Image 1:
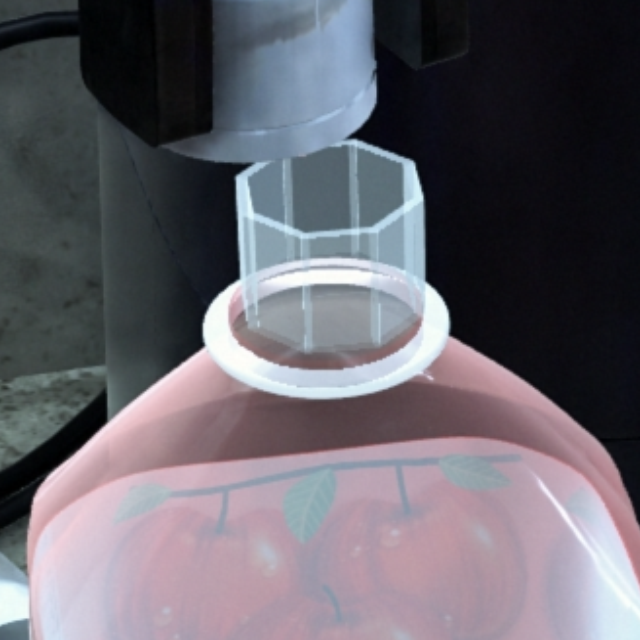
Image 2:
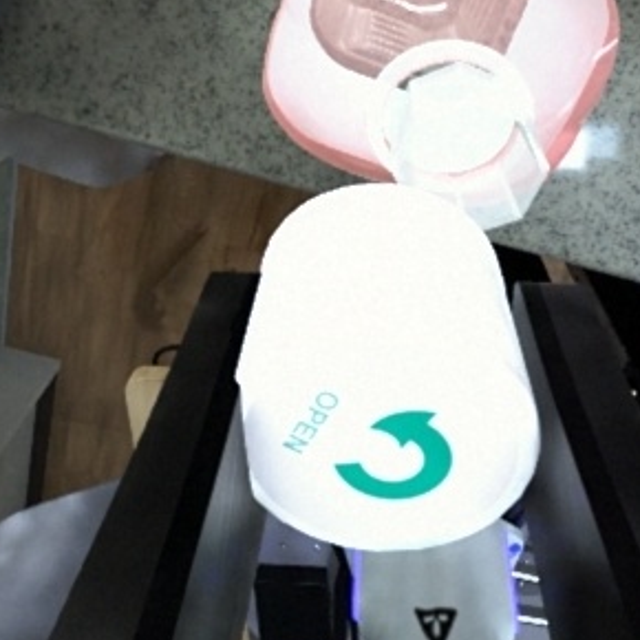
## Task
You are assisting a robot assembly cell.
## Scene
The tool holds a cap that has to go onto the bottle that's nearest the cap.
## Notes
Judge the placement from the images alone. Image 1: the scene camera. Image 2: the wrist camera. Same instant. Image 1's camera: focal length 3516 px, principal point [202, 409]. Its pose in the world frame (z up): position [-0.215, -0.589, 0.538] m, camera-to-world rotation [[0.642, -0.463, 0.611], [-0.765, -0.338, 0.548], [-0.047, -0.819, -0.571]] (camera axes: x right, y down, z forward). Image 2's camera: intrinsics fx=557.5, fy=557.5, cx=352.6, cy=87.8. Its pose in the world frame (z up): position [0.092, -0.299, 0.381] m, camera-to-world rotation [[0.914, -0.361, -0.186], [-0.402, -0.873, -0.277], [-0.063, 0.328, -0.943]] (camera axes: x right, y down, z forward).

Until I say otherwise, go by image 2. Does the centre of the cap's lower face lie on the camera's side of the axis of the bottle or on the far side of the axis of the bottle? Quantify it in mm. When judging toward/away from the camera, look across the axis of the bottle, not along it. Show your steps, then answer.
Image 2: leading end at [379, 284], bottle at [469, 169]
Image 1: leading end at [251, 101], bottle at [330, 188]
Let g be the gap along the axis, d the offset away from image 2's camera, and s the offset to the right in image 2
s ≈ -14.8 mm
In image 2 it looks 11.5 mm out along the axis: 0.47 g + 0.87 d + 0.15 s = 11.5
In image 1 it looks 11.0 mm out along the axis: 0.85 g - 0.42 d + 0.3 s = 11.0
Solving: g = 20.5 mm, d = 4.7 mm
So: 4.7 mm to the far side
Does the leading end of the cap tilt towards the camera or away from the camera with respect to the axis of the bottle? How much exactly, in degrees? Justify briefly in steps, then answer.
If it were straight, the cap would be seen about 39° from end-on
It's seen about 39° from end-on
Its rear end leans 39 - 39 = 0°
So: 0°
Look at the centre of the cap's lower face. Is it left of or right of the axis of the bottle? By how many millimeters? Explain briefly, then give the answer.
Leading end at [379, 284], bottle at [469, 169]
Gap along the axis ≈ 20.4 mm
Pushed straight on, it lands at [381, 203]
Its miss has a component of 91.6 px left
Scale that way ≈ 6.19 px/mm
Offset = 91.6 / 6.19 = 14.8 mm
So: 14.8 mm left
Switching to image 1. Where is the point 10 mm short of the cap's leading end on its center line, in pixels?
[249, 29]
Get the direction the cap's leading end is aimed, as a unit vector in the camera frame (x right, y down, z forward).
[0.04, 0.82, 0.57]
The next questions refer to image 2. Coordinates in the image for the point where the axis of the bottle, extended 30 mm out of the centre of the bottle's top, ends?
[507, 296]
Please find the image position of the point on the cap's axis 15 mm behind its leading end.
[377, 379]
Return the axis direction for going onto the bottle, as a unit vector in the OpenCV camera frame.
[0.06, -0.33, 0.94]
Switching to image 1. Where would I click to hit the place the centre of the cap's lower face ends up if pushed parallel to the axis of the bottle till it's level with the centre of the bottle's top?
[258, 241]
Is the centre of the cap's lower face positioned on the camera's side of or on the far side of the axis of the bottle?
Camera's side
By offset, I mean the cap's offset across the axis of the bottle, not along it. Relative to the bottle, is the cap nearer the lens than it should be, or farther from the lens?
Nearer
